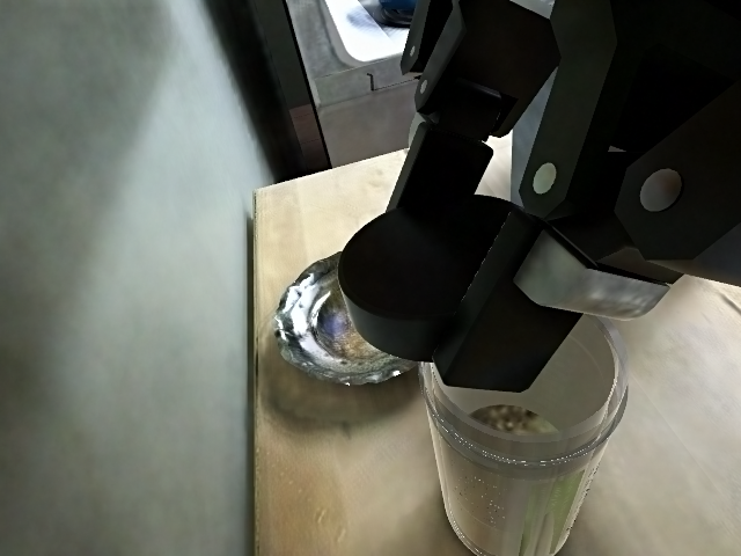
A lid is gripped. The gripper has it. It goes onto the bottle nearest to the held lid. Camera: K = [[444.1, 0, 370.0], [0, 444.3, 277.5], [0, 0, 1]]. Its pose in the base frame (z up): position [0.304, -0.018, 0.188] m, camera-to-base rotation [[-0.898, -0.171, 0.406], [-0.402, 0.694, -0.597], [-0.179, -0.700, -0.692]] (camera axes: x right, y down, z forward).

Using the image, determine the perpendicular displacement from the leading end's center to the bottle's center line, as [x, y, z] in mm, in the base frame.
[-20.8, 10.0, 0.0]

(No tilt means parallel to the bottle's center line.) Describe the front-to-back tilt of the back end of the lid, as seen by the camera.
Leaning away from the camera

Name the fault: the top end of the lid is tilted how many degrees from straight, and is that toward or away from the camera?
5.7 degrees away from the camera

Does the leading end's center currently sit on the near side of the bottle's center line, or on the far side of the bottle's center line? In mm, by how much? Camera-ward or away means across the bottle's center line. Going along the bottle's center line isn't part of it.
far side, 15.1 mm

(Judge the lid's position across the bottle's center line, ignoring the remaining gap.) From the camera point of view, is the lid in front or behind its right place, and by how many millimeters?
Behind, 15.1 mm

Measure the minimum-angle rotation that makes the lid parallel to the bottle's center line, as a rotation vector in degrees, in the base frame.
[-4, -6, 0]

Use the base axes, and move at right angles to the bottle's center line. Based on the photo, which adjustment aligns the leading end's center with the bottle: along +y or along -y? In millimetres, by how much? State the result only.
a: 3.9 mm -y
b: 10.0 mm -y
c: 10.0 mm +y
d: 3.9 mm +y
c
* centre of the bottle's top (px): [518, 348]
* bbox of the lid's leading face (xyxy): [348, 230, 549, 363]
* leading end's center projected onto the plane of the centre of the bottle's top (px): [445, 299]
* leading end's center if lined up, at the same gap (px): [519, 334]
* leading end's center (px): [443, 286]

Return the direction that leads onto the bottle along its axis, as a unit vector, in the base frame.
[0.00, 0.00, -1.00]

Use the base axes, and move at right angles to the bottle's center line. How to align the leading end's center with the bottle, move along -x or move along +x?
-x
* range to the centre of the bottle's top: 11.0 cm

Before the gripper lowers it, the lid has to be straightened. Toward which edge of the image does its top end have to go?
Right

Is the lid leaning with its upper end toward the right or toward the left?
Its upper end is leaning toward the left.
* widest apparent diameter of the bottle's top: 211 px
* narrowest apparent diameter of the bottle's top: 162 px
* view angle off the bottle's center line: 36.0°
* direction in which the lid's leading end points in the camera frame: [0.24, 0.76, 0.60]
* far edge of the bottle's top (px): [512, 277]
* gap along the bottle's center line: 5.3 mm
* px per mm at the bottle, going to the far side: 3.5
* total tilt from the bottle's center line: 7.3°
